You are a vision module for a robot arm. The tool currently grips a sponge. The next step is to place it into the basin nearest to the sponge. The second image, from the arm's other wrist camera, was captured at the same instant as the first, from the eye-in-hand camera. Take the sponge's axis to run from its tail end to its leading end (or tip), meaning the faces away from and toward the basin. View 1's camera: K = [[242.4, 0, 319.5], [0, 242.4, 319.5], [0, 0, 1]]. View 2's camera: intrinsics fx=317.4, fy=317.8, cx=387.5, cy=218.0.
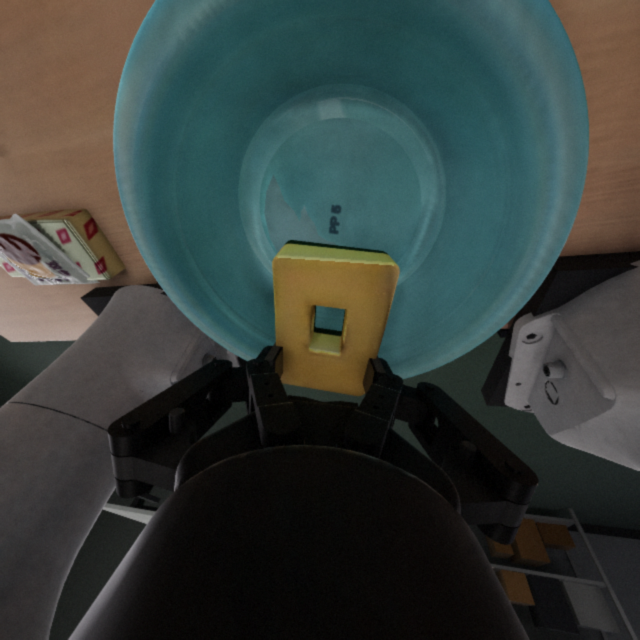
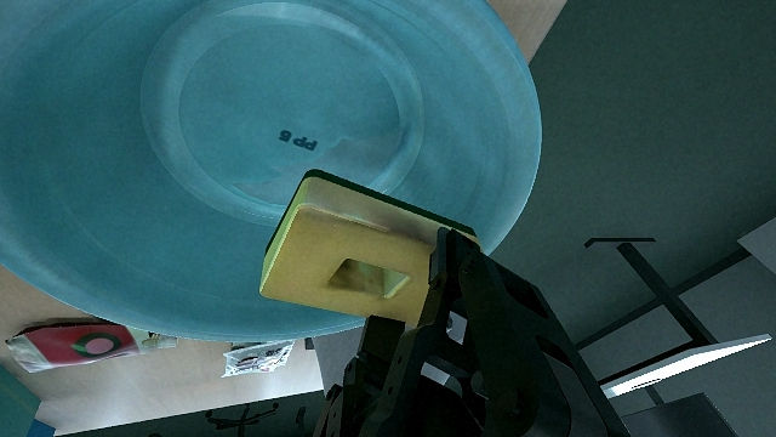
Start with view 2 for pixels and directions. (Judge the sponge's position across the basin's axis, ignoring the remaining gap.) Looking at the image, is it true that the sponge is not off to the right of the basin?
No
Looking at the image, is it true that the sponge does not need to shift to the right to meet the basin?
Yes
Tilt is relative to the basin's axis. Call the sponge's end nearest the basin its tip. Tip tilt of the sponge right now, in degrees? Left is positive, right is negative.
-7°
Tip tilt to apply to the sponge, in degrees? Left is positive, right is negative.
+7°
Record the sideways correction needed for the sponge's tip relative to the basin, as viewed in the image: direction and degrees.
Left, 7°
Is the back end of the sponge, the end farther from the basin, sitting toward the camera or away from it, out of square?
Toward the camera
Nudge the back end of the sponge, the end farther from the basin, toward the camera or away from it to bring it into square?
Away from it
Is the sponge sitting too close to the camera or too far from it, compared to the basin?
Too far
